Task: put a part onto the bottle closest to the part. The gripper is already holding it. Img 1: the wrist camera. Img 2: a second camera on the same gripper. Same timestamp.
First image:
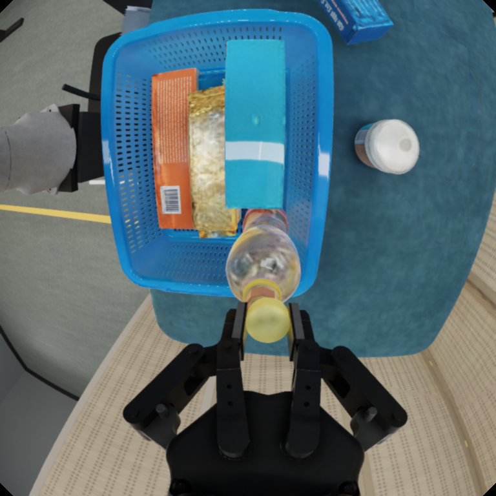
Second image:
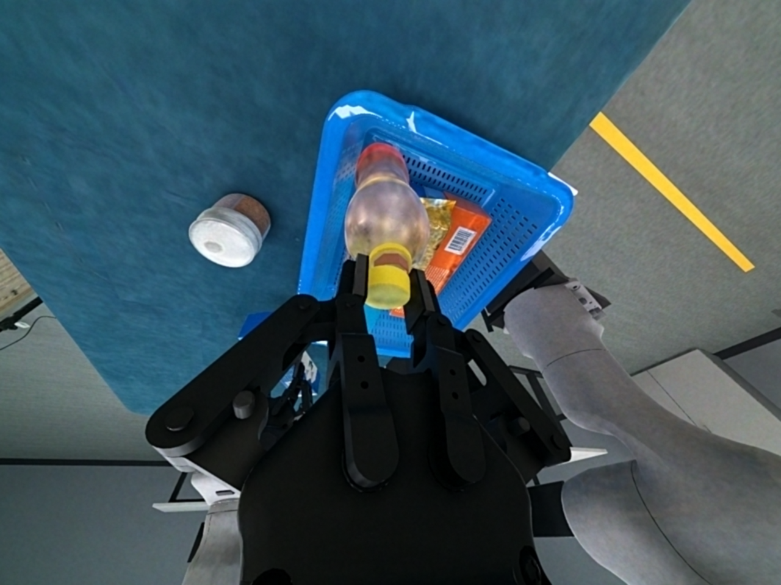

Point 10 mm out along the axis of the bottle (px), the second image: (392, 286)
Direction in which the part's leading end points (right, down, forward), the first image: [0.08, -0.18, 0.98]
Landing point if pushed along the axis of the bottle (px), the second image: (385, 272)
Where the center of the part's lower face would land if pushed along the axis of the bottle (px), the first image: (267, 309)
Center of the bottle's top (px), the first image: (261, 307)
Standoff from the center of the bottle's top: 0.0067 m

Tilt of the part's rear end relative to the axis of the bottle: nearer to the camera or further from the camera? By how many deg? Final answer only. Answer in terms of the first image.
14° nearer

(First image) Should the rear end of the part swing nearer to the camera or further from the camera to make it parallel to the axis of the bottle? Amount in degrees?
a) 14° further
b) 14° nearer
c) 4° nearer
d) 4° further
a

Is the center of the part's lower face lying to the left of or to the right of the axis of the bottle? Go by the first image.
Right

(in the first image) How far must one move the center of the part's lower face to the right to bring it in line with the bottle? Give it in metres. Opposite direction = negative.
-0.0047
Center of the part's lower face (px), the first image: (267, 315)
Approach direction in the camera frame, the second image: [-0.06, -0.70, 0.71]
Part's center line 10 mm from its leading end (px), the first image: (267, 322)
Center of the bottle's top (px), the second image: (391, 276)

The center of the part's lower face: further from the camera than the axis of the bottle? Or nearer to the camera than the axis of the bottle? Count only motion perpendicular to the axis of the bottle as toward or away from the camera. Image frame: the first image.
Further

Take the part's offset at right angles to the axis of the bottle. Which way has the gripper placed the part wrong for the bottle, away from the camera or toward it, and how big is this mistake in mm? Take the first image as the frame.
Away from the camera, 2.0 mm.
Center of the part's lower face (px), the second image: (385, 279)
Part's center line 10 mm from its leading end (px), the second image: (385, 293)
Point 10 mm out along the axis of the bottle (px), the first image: (261, 316)

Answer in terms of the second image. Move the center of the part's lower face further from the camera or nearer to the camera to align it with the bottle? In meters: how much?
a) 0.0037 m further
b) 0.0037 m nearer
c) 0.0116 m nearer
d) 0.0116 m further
a

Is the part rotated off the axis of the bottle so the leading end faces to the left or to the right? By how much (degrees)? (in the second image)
5° right
